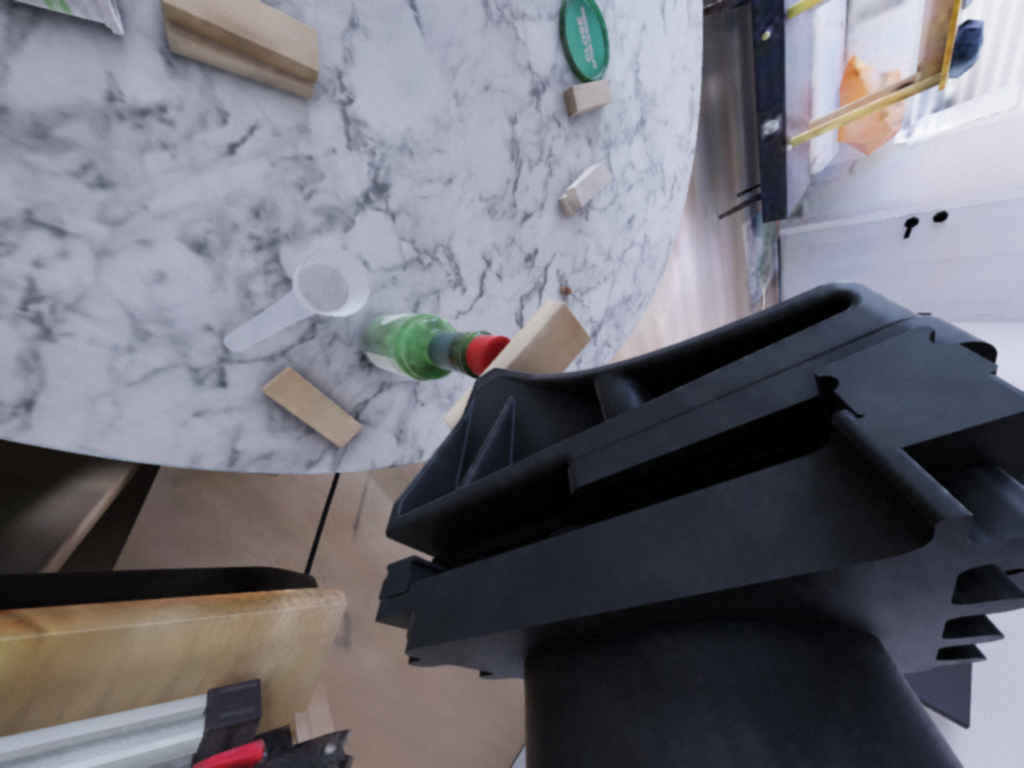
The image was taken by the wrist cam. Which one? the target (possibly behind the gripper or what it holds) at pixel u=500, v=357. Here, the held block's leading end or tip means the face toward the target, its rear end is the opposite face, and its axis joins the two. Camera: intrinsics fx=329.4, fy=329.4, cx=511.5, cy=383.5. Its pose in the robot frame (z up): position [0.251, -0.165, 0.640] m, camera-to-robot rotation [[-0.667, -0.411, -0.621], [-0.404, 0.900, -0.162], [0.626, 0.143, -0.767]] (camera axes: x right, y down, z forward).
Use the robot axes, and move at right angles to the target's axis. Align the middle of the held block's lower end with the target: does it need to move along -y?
yes

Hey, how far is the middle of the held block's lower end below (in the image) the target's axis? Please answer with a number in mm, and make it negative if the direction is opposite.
6.8

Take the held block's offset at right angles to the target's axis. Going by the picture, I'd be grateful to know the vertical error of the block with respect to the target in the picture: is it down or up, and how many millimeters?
Down, 6.8 mm

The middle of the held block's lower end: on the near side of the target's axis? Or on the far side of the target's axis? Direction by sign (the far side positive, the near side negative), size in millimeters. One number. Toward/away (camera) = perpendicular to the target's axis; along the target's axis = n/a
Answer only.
-0.6

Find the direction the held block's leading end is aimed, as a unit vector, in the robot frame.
[-0.12, -0.22, -0.97]

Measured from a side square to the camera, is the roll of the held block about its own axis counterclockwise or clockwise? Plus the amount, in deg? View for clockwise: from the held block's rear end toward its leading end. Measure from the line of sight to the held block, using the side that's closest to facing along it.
12.1 degrees clockwise

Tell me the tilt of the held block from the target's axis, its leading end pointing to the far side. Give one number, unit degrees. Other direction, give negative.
10.9

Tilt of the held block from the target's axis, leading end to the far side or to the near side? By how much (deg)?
10.9 degrees to the far side

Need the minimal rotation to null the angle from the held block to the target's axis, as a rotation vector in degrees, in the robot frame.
[13, -7, 0]
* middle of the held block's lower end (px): [512, 373]
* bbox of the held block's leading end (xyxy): [442, 299, 574, 444]
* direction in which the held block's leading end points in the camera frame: [-0.44, -0.29, 0.85]
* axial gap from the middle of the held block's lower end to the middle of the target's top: 11.9 mm
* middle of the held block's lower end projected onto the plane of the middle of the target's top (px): [497, 370]
